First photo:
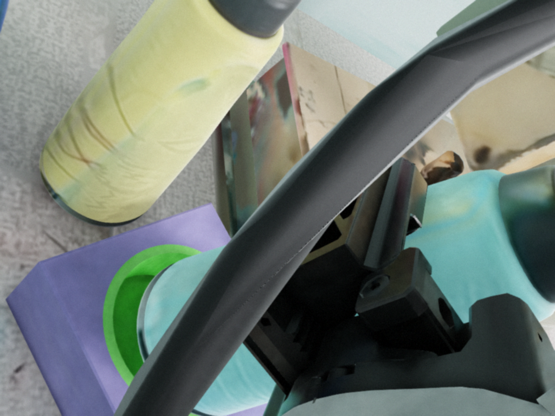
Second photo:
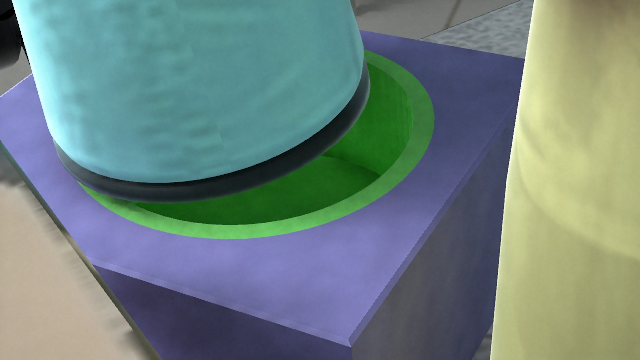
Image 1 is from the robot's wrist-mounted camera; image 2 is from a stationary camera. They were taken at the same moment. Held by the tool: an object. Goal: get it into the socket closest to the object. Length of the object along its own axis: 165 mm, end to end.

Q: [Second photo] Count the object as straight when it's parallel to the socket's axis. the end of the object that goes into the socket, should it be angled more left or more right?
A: left
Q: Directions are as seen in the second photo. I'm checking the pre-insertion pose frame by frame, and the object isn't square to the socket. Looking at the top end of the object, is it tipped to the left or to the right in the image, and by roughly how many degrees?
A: To the left, about 6°
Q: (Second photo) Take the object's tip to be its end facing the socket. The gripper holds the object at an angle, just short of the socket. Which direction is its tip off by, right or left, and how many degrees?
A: Right, 6 degrees
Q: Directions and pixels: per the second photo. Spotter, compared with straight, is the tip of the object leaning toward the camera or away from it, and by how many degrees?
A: Toward the camera, 2°
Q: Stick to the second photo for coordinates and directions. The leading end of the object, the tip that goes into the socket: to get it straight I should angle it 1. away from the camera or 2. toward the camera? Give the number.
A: 1
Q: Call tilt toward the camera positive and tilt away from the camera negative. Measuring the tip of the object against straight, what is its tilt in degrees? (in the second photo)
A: +2°
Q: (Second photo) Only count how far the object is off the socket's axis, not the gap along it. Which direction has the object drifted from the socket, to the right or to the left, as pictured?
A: It has drifted to the left.
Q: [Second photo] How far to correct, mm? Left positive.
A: -7 mm
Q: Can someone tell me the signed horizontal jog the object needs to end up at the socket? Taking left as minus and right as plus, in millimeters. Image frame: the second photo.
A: +7 mm
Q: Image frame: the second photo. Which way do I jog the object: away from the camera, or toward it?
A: toward
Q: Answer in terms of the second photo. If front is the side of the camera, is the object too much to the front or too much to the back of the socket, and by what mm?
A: Too much to the back, 2 mm.
